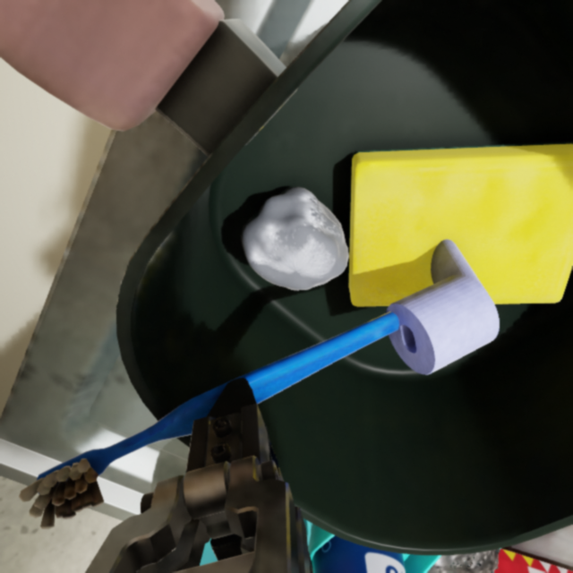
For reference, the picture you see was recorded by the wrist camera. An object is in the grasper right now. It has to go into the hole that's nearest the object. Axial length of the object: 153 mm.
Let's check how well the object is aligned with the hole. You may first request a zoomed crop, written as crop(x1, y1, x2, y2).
crop(330, 260, 440, 370)
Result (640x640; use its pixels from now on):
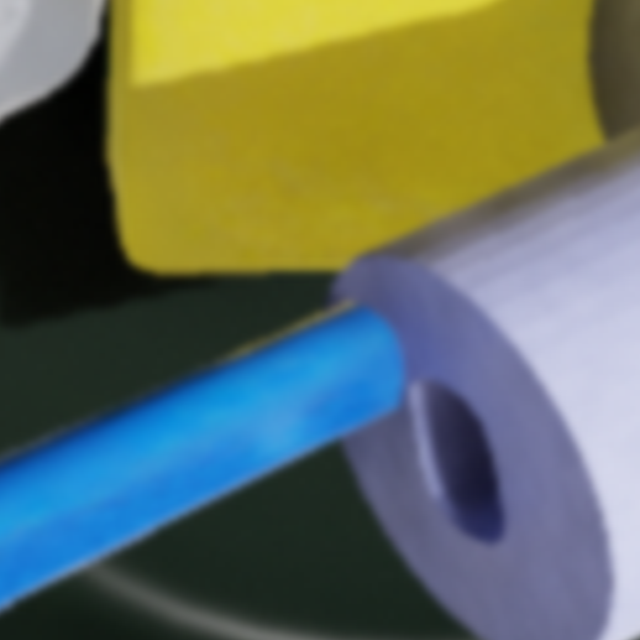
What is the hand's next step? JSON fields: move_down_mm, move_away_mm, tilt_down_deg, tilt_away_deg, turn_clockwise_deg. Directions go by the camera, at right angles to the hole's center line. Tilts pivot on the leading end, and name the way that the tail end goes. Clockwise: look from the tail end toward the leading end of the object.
{"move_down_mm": 9.8, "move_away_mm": 0.0, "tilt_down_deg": -1, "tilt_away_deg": 1, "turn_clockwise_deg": 0}
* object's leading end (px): (388, 347)
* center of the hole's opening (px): (457, 461)
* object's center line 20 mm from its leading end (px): (167, 454)
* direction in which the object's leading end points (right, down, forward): [0.88, -0.37, 0.29]
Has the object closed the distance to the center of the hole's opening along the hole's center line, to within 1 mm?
yes
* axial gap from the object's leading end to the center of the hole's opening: 0.6 mm
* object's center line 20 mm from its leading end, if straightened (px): (164, 452)
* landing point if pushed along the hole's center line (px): (394, 344)
